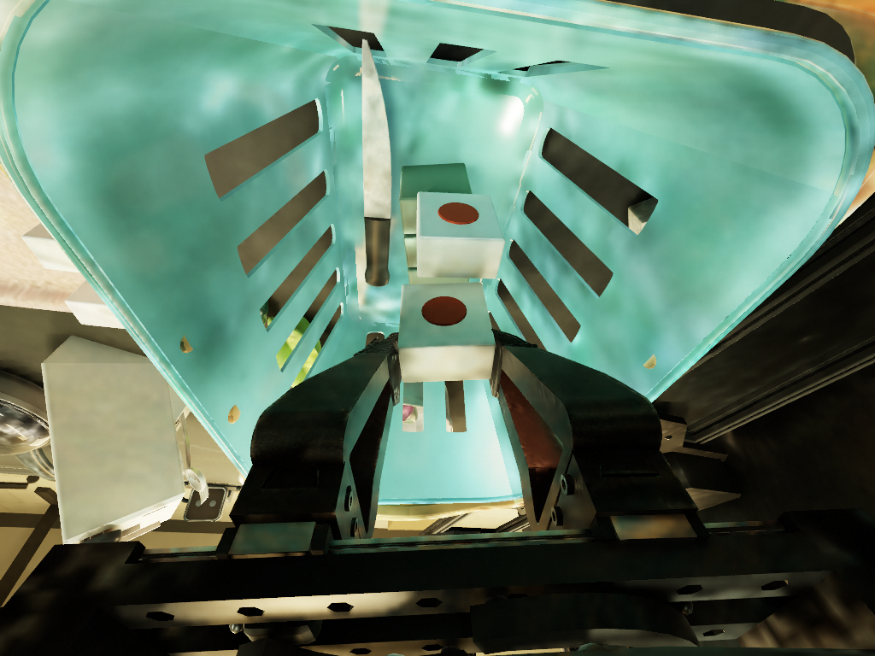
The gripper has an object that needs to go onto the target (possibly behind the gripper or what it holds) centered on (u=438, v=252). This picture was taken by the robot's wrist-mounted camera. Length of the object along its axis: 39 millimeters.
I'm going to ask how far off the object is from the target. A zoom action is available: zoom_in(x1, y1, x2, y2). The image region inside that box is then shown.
zoom_in(340, 200, 550, 410)
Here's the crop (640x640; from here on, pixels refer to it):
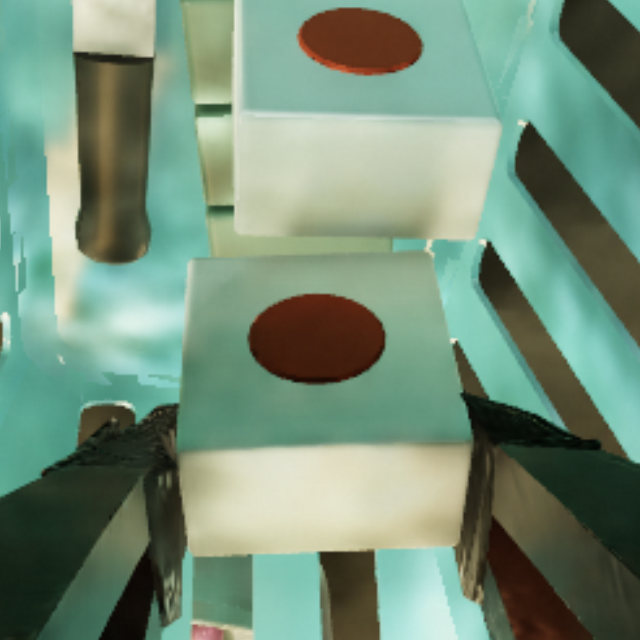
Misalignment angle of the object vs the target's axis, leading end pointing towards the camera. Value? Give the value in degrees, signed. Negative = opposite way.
-4.5
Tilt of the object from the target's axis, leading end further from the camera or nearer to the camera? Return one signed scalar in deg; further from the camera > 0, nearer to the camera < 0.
4.5
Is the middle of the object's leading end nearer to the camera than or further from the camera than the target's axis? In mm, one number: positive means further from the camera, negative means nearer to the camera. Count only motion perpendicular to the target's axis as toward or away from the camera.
-2.1
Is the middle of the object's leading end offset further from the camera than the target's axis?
no
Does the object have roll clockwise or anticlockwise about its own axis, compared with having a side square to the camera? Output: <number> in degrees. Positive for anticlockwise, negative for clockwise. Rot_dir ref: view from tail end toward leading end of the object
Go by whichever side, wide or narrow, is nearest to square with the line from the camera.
-3.2
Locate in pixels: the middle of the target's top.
(298, 159)
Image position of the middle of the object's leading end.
(310, 306)
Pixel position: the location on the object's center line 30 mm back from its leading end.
(321, 450)
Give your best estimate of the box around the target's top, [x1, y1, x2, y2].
[192, 104, 401, 209]
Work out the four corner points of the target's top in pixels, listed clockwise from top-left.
(192, 116), (401, 104), (396, 198), (203, 209)
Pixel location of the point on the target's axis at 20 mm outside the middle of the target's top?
(304, 229)
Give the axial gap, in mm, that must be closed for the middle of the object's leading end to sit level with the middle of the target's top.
40.8 mm
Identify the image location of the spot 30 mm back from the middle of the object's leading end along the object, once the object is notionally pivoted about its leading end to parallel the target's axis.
(323, 461)
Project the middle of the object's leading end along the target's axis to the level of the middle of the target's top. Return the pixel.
(296, 149)
